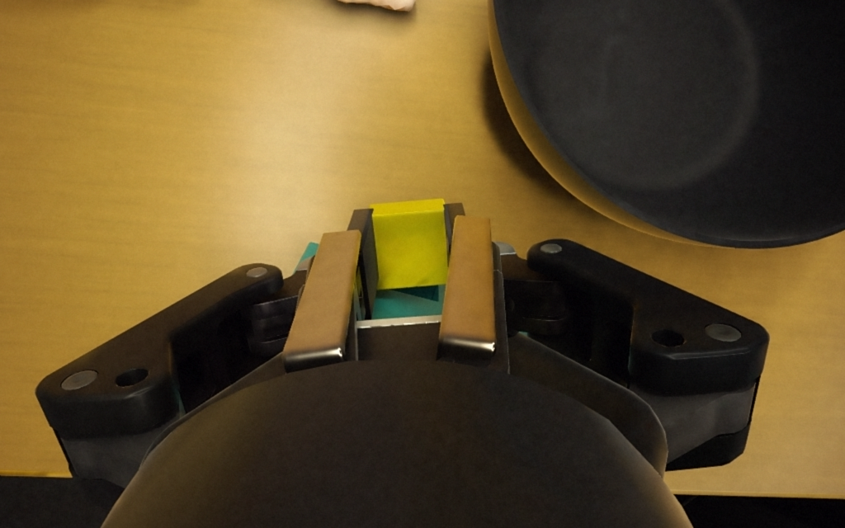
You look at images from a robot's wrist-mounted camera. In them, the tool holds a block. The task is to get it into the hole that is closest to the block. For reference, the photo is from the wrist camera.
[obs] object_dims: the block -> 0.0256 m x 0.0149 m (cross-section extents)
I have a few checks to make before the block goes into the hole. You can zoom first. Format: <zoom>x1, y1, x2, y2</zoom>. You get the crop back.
<zoom>320, 190, 500, 370</zoom>
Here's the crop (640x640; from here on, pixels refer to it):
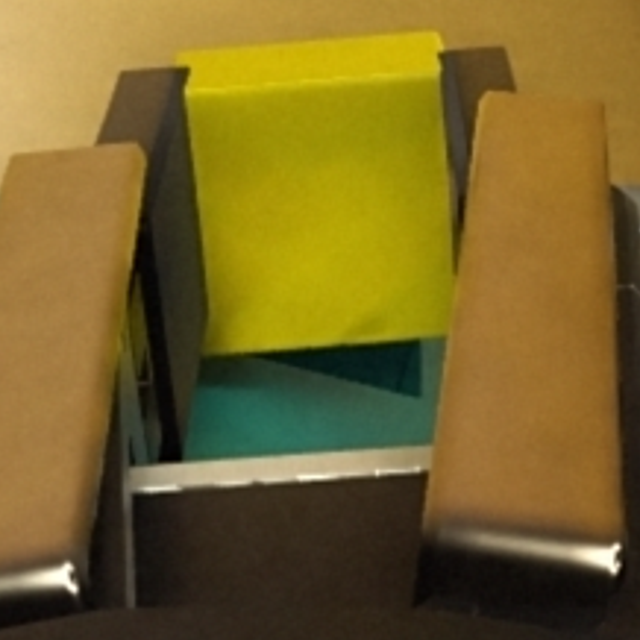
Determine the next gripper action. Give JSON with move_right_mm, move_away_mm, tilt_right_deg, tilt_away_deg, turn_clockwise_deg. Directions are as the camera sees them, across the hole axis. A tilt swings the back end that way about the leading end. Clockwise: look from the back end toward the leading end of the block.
{"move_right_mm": -3.6, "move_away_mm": 11.0, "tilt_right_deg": 20, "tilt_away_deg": -2, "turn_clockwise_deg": 2}
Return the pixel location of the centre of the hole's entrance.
(290, 325)
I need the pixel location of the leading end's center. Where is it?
(330, 318)
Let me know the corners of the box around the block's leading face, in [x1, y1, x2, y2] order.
[195, 280, 466, 359]
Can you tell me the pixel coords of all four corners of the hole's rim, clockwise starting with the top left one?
(168, 256), (421, 321), (421, 399), (148, 329)
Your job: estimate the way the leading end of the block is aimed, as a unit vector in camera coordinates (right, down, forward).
[0.08, 0.93, 0.35]
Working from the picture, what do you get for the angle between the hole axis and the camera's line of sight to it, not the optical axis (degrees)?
64 degrees
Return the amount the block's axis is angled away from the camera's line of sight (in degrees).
68 degrees
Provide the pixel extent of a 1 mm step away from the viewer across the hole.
4.3
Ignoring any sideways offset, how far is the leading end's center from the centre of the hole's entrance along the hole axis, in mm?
7.4 mm
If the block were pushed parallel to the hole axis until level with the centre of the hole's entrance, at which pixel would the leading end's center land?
(310, 383)
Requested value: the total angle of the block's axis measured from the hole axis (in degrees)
21 degrees
